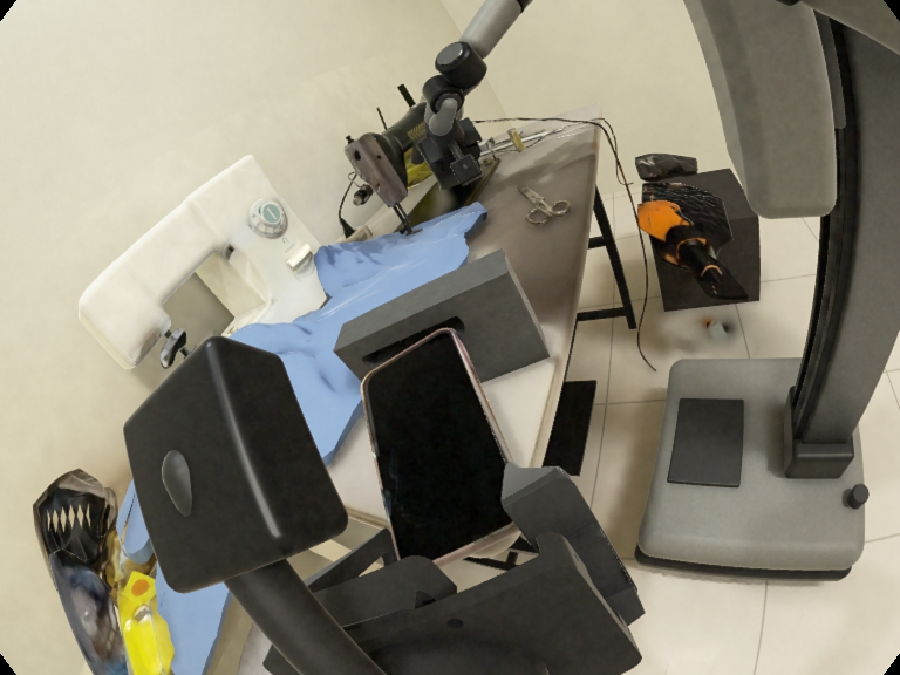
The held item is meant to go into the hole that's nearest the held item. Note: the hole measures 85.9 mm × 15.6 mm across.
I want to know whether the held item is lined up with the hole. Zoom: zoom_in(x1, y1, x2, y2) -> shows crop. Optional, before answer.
zoom_in(200, 280, 530, 610)
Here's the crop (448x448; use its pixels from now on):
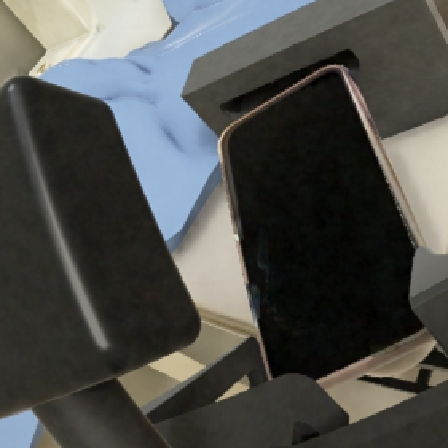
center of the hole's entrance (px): (287, 87)
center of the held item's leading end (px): (280, 100)
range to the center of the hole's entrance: 28.0 cm
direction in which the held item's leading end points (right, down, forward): [-0.26, -0.60, 0.76]
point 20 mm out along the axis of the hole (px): (283, 112)
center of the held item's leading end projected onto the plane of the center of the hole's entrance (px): (282, 88)
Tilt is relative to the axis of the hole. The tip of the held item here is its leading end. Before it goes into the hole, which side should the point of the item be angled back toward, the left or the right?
It should be angled back toward the right.
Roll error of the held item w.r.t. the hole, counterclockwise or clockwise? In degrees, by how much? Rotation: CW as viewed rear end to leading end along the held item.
0°
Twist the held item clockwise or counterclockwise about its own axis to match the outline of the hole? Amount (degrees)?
0°
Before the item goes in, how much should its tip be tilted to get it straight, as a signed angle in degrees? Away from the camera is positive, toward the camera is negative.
-3°
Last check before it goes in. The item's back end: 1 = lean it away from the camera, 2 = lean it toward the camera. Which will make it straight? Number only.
1
